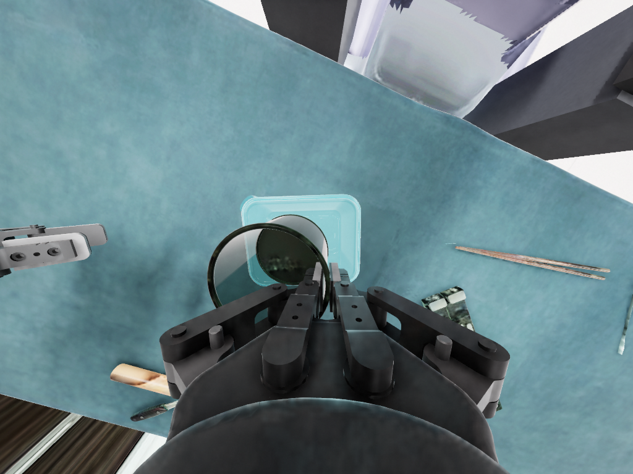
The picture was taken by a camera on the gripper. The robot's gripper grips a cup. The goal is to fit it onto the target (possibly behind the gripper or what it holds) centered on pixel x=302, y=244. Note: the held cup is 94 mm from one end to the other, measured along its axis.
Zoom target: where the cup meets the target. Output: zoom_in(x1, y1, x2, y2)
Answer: zoom_in(170, 160, 360, 350)
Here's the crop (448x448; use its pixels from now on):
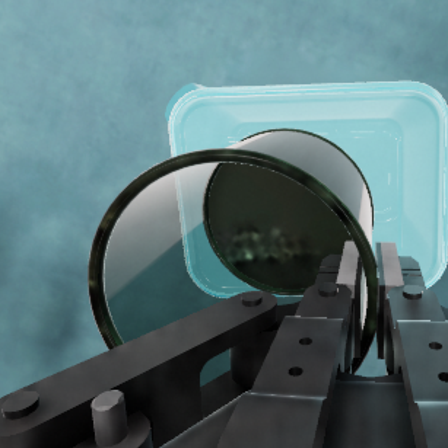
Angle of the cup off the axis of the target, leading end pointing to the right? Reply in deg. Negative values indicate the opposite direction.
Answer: 4
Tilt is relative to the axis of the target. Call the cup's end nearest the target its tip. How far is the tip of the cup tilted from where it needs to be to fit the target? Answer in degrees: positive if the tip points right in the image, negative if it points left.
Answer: +4°
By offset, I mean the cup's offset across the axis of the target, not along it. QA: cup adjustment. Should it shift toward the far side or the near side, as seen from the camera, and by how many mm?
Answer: Near side, 7.6 mm
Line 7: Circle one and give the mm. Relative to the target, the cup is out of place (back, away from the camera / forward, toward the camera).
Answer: Back, away from the camera, 7.6 mm
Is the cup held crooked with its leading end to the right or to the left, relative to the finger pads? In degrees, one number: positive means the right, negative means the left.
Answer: 1
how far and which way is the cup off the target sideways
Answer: 9.6 mm left
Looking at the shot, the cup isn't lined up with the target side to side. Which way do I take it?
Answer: Right
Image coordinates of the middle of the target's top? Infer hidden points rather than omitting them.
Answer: (313, 198)
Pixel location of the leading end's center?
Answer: (288, 213)
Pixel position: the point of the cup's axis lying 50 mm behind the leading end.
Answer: (264, 247)
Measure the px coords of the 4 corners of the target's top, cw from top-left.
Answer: (219, 138), (400, 132), (401, 255), (232, 260)
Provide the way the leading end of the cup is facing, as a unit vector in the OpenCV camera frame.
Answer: [0.06, -0.20, 0.98]
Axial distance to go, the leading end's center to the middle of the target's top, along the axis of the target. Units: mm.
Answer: Can't tell exactly from this far: about 0 to 16 mm. A closer look would help.
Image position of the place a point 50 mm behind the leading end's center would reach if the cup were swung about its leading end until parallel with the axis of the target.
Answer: (271, 253)
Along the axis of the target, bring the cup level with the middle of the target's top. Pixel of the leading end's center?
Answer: (291, 206)
